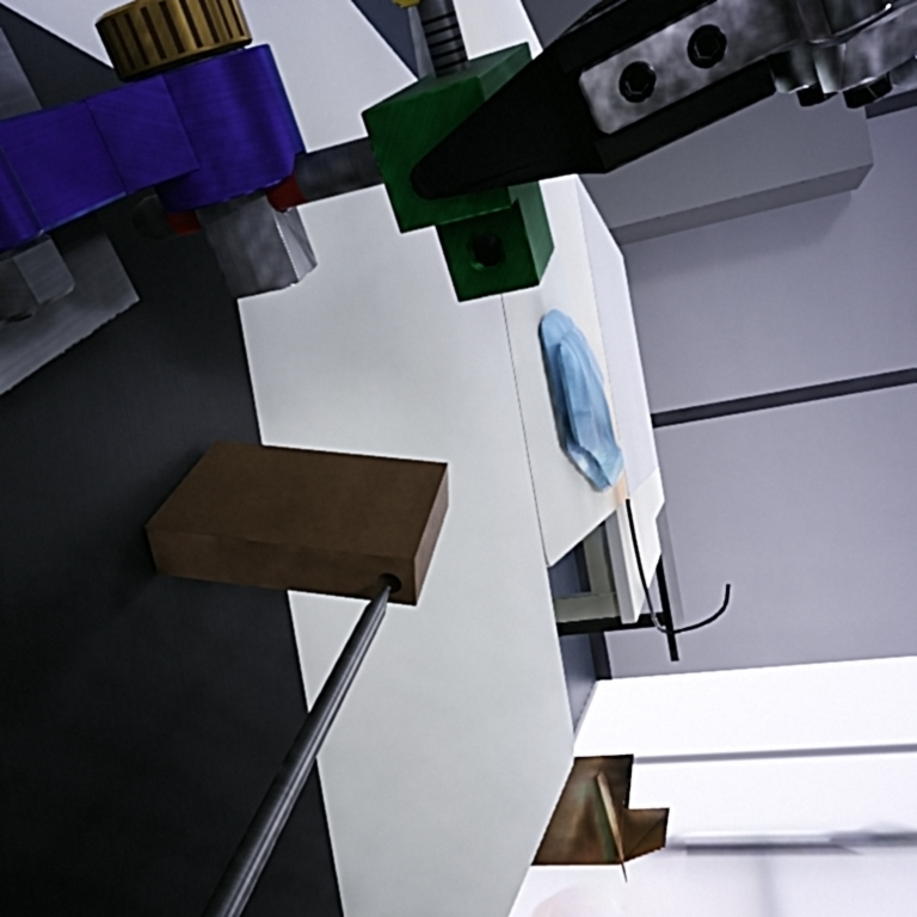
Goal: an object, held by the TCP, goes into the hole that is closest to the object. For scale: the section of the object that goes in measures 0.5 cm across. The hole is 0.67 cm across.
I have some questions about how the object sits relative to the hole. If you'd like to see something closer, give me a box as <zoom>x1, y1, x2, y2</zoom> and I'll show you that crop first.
<zoom>290, 490, 490, 690</zoom>
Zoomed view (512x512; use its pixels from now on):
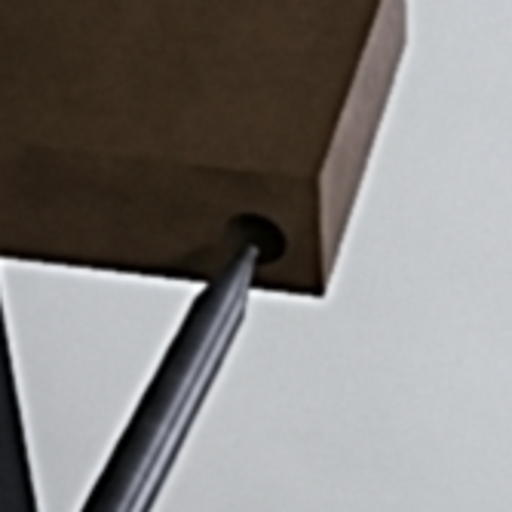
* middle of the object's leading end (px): (250, 248)
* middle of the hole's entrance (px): (253, 239)
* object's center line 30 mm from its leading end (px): (154, 434)
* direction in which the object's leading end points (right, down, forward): [0.18, -0.38, 0.91]
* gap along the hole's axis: 4.9 mm
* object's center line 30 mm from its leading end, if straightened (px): (161, 482)
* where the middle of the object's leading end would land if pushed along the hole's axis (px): (262, 215)
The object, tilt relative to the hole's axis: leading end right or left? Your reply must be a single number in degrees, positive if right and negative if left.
4
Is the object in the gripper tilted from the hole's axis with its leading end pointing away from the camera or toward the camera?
away
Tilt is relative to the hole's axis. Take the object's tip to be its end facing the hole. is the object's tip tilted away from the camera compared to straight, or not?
yes
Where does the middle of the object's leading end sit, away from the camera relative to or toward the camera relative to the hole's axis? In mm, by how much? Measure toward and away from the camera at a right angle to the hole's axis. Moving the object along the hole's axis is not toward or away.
toward, 3.5 mm
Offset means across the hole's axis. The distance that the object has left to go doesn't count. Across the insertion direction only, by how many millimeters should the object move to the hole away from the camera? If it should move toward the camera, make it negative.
+3.5 mm
